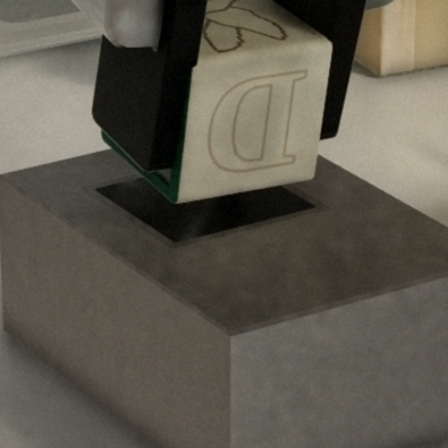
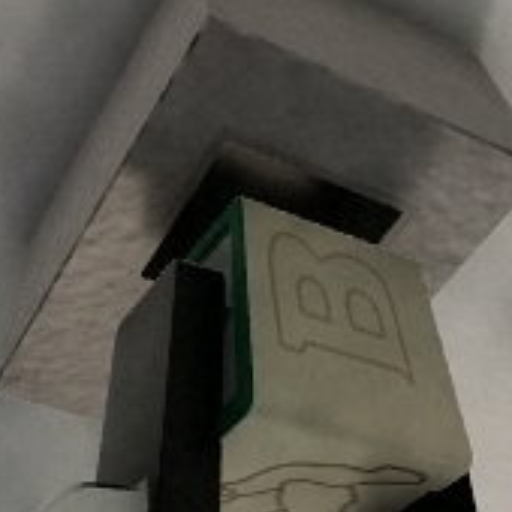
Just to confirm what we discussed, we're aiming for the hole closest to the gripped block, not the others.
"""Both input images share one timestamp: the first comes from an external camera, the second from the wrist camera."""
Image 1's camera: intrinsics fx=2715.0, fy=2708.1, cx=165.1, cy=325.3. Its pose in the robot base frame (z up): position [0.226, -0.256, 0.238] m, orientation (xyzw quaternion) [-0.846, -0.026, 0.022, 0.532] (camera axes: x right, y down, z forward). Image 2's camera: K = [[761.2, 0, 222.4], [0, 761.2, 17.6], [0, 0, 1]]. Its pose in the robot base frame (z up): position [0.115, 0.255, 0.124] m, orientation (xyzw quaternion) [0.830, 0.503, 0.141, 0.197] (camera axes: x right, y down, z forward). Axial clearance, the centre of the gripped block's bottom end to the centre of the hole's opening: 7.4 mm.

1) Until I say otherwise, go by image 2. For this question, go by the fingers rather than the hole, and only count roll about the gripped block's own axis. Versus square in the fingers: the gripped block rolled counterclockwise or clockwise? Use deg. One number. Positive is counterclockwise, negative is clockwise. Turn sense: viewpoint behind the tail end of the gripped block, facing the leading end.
-2
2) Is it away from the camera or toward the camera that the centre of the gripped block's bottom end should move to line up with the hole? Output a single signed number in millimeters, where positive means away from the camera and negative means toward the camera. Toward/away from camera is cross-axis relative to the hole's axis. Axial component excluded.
0
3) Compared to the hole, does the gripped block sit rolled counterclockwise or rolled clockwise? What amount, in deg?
Clockwise, 1°
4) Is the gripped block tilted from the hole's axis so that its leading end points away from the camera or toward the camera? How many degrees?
Toward, 7°
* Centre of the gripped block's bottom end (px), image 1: (206, 160)
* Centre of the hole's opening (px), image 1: (204, 198)
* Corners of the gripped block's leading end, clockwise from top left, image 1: (98, 139), (234, 117), (314, 182), (175, 207)
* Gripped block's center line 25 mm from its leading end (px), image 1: (220, 41)
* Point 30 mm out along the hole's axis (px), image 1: (203, 50)
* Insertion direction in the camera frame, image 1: [0.01, 0.90, 0.43]
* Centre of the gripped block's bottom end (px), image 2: (278, 280)
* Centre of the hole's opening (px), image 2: (269, 244)
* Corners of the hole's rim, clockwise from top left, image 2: (227, 140), (404, 211), (304, 333), (139, 276)
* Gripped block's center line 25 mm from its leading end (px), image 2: (295, 453)
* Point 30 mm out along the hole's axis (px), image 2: (291, 419)
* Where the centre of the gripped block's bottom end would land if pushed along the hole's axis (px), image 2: (273, 244)
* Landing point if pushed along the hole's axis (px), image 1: (206, 196)
